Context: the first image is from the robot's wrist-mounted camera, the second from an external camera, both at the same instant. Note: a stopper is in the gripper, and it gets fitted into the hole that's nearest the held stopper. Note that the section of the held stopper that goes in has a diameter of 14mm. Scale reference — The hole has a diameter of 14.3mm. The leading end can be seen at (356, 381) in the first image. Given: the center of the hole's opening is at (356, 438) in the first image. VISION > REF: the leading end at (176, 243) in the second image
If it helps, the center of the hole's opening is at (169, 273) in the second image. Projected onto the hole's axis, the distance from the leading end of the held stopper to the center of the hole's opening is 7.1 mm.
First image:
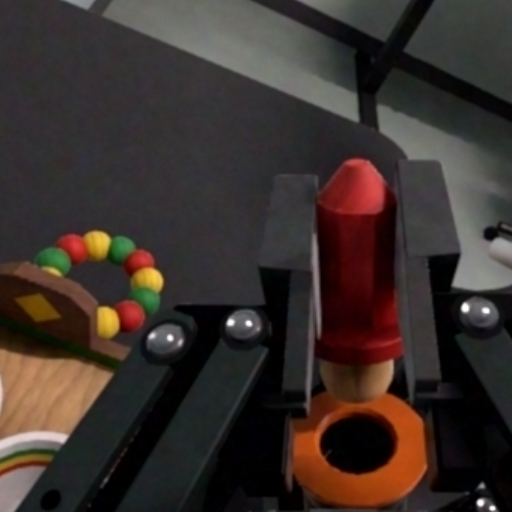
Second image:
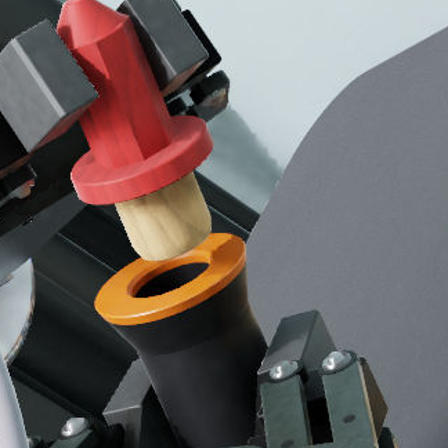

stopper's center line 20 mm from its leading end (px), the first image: (356, 296)
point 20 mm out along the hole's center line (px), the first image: (358, 356)
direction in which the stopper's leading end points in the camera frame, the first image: [0.01, 0.90, 0.44]
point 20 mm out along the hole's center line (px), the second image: (124, 172)
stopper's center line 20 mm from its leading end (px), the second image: (132, 138)
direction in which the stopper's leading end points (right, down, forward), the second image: [0.36, 0.87, 0.35]
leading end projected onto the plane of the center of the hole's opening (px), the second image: (192, 279)
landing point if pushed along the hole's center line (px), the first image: (355, 407)
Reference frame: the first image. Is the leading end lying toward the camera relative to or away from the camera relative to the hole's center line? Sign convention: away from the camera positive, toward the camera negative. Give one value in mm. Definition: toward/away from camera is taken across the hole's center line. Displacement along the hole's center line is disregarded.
+8
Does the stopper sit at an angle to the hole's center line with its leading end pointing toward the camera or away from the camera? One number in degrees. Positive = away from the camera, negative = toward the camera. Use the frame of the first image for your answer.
-0.9
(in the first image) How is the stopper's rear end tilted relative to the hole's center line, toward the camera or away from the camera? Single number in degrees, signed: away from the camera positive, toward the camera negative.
+0.9
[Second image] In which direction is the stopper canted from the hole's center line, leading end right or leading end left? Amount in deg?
1.1 degrees left
